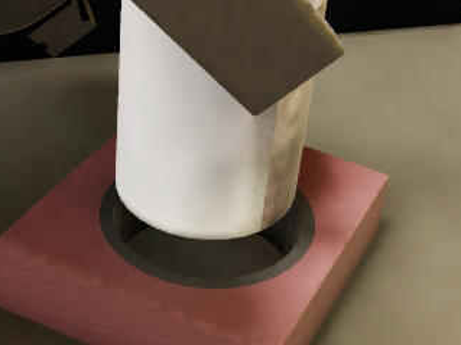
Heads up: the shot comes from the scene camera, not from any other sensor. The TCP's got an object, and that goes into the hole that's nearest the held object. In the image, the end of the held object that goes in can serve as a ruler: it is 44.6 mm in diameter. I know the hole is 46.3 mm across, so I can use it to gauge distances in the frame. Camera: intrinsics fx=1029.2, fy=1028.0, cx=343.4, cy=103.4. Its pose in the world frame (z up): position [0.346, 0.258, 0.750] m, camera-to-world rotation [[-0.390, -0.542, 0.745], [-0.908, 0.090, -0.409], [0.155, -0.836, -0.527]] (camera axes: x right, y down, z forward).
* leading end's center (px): (206, 185)
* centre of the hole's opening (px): (209, 214)
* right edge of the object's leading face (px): (294, 193)
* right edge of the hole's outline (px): (302, 223)
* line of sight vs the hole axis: 51.1 degrees
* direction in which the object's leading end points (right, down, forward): [-0.15, 0.84, 0.52]
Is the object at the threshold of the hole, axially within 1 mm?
no
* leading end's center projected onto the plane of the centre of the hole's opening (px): (204, 200)
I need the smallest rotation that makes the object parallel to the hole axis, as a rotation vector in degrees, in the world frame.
[0, 0, 0]
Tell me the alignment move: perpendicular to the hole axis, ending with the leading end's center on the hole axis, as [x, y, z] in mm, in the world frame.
[-5.6, 0.5, 0.0]
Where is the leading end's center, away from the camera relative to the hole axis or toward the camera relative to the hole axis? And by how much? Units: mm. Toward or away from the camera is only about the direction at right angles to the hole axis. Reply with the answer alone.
away, 5.5 mm
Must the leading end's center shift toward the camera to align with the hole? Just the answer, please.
yes
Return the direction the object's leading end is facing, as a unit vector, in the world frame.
[-0.01, 0.00, -1.00]
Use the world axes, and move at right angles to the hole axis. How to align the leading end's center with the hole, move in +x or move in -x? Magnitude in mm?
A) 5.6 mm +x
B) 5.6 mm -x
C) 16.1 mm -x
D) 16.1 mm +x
B
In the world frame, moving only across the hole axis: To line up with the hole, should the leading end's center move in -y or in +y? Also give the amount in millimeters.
+y, 0.5 mm
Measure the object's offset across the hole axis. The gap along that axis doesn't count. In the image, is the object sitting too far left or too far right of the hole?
Left
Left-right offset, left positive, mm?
1.5 mm
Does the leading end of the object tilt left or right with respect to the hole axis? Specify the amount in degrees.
right, 0.3 degrees
